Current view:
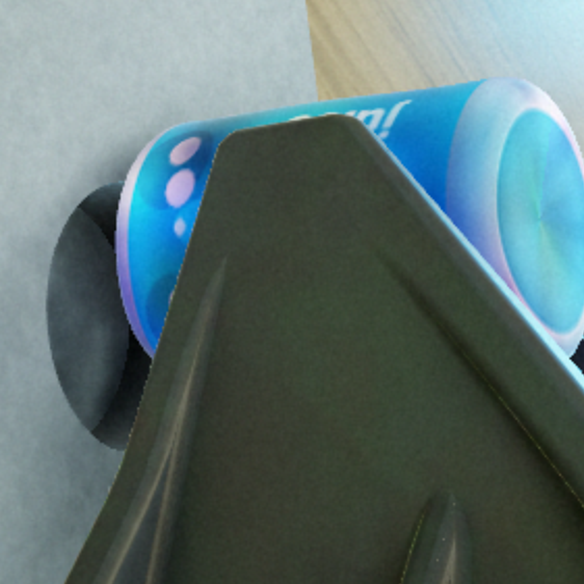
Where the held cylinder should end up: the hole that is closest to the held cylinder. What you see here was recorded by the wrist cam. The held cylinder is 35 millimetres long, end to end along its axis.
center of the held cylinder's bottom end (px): [178, 253]
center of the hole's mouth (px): [137, 315]
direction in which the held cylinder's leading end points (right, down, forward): [-0.80, 0.10, 0.59]
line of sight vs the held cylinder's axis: 52°
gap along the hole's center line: 3.3 mm
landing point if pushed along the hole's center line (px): [149, 257]
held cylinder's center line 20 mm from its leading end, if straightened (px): [375, 232]
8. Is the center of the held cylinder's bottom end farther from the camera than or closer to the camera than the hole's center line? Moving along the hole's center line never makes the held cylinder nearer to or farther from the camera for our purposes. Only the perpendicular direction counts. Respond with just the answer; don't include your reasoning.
farther
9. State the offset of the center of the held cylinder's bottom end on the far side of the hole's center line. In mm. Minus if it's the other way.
2.3
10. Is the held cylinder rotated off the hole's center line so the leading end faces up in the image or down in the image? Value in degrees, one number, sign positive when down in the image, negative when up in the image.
-1
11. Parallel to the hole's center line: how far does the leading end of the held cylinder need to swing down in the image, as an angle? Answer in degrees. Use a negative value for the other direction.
1
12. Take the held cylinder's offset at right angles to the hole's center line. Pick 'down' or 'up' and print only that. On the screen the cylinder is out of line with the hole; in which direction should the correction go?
down
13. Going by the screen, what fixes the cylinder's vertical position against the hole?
Bring it lower
